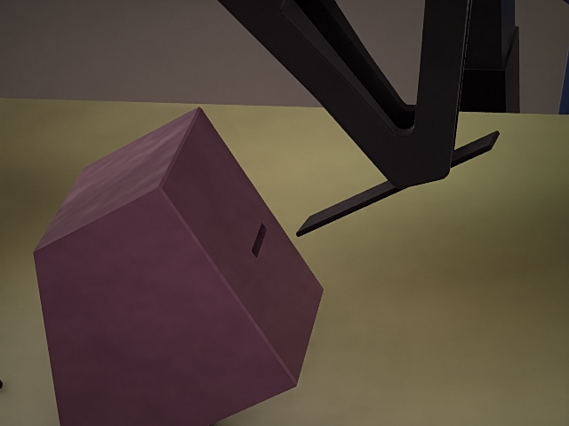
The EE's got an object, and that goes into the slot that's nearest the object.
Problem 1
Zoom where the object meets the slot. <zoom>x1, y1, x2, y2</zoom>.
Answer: <zoom>220, 120, 420, 320</zoom>
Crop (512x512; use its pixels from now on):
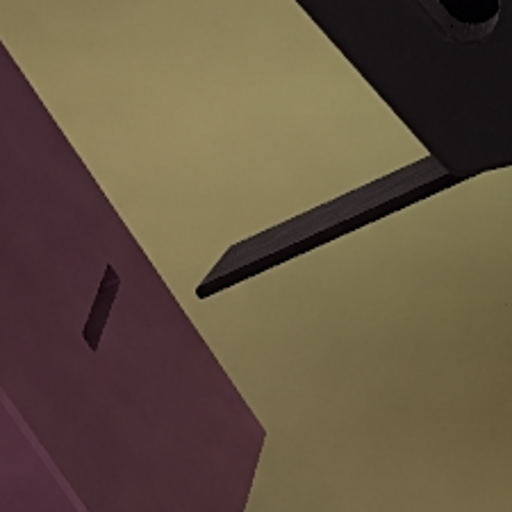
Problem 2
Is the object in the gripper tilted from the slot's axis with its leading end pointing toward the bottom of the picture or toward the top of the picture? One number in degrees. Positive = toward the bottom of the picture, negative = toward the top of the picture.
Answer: -1
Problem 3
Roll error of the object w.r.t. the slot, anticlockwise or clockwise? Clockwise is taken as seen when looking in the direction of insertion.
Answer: clockwise
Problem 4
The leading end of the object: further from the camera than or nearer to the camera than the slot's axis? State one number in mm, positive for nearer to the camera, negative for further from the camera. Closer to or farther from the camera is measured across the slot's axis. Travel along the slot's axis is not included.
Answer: -10.9
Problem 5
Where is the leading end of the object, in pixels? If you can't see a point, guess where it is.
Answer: [213, 273]
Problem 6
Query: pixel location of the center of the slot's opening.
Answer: [101, 307]
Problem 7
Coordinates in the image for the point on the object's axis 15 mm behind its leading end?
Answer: [336, 217]
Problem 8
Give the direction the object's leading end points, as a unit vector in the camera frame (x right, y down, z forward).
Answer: [-0.85, 0.39, 0.36]
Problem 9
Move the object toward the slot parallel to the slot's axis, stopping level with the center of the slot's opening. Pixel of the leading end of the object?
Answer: [145, 306]
